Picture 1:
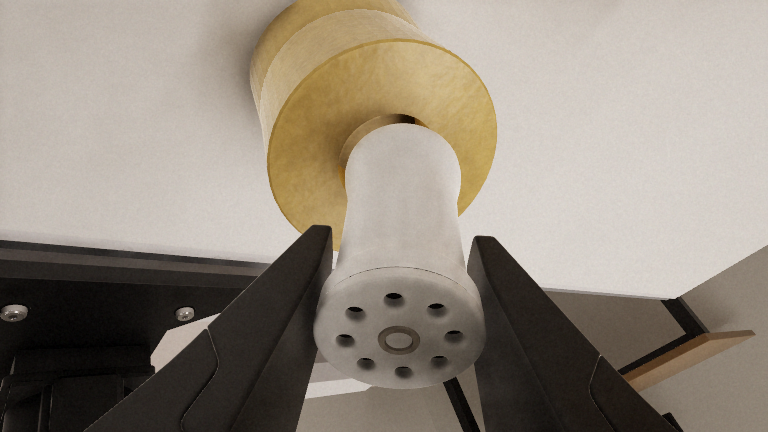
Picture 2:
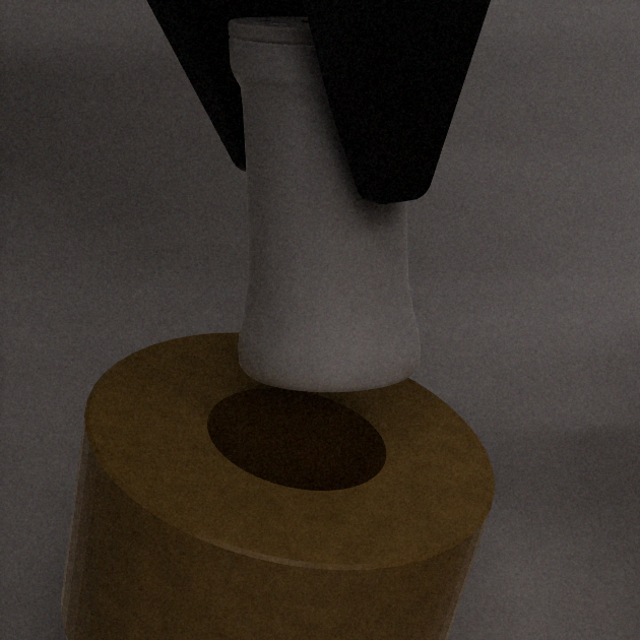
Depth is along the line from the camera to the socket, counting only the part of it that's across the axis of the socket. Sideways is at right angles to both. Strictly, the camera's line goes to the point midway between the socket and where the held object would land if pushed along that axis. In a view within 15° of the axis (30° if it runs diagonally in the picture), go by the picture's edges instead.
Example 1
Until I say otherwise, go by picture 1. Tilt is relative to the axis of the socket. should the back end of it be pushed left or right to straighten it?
right
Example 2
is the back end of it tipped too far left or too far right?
left
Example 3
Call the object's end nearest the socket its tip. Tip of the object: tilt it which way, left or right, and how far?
16° to the left
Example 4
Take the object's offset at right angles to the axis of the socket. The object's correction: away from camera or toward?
Away from the camera.
